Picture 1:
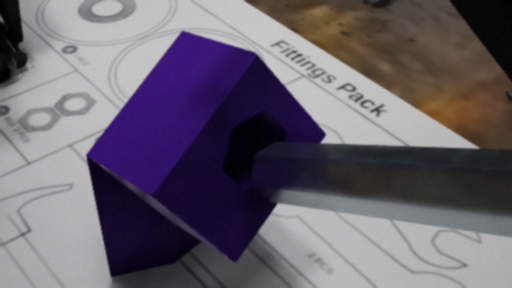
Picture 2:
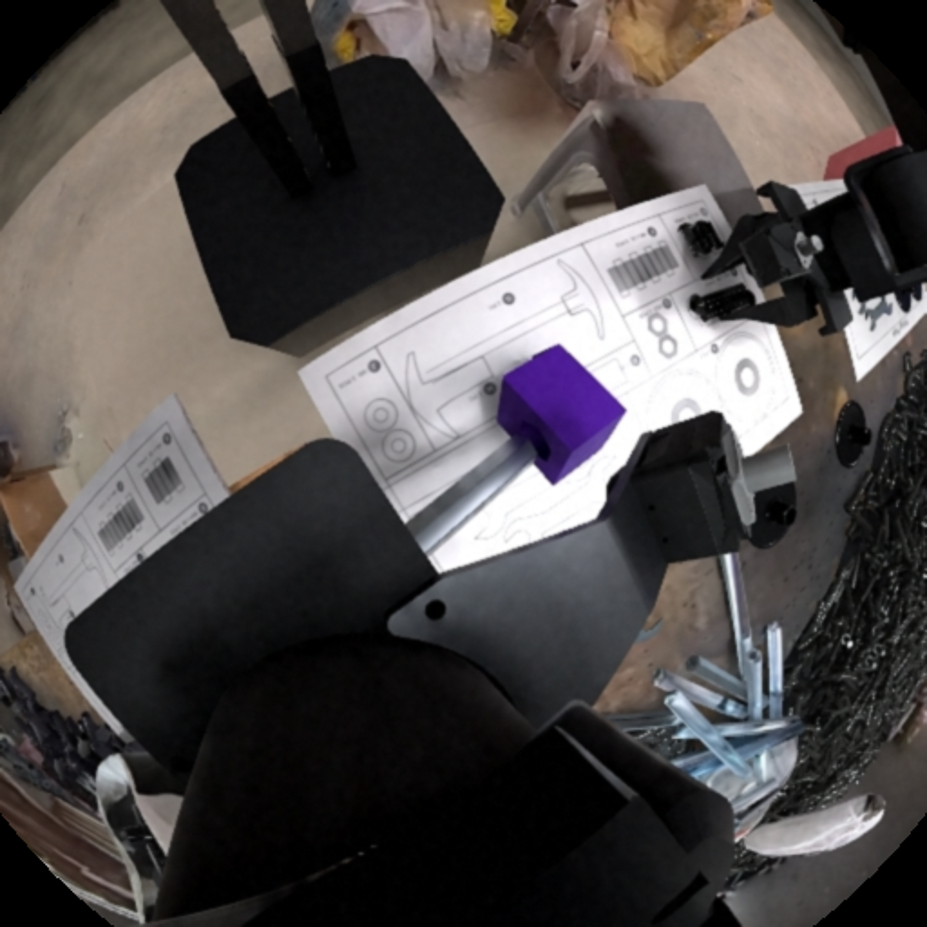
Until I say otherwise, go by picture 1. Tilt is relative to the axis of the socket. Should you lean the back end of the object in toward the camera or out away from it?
away

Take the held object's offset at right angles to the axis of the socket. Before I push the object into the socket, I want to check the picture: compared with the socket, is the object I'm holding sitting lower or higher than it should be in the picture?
lower

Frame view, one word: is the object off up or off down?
down

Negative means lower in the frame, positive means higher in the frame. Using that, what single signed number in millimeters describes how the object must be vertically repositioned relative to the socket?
+3.5 mm

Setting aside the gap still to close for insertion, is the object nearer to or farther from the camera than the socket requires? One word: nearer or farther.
farther

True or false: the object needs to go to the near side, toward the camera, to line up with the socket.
True

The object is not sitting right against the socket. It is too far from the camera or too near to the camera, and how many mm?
Too far from the camera, by 6.1 mm.

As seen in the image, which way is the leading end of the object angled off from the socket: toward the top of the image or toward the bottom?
bottom

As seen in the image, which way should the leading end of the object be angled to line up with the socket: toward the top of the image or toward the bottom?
top
